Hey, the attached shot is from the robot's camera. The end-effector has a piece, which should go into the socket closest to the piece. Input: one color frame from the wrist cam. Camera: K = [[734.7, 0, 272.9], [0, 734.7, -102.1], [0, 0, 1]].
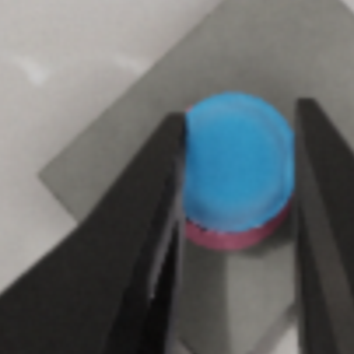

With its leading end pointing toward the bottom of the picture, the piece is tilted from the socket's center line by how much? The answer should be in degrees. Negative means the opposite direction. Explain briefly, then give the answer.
Leading end at (227, 168)
10 mm back along its center line: (233, 160)
If it were straight, that would be at (235, 168)
The difference has a component of 8.4 px toward the top of the picture
At about 7.13 px/mm, that's 8.4 / 7.13 = 1.2 mm
Its rear end leans asin(1.2 / 10) = 7° that way, so its leading end points toward the bottom of the picture
Final answer: 7

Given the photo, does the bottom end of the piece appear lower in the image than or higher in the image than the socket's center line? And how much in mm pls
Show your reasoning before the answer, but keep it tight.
Leading end at (227, 168), socket at (228, 170)
Gap along the axis ≈ 2.8 mm
Pushed straight in, it lands at (225, 168)
Its miss has a component of 2.0 px toward the top of the picture
Scale that way ≈ 6.46 px/mm
Offset = 2.0 / 6.46 = 0.3 mm
Final answer: higher, 0.3 mm

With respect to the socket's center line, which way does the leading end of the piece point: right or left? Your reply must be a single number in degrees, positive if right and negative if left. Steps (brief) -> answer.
Leading end at (227, 168)
10 mm back along its center line: (233, 160)
If it were straight, that would be at (235, 168)
The difference has a component of 1.8 px left
At about 6.66 px/mm, that's 1.8 / 6.66 = 0.3 mm
Its rear end leans asin(0.3 / 10) = 2° that way, so its leading end points right
Final answer: 2
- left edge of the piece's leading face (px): (167, 168)
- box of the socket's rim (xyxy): [167, 107, 288, 237]
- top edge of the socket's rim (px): (230, 106)
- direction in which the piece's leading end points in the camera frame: [-0.14, 0.45, 0.88]
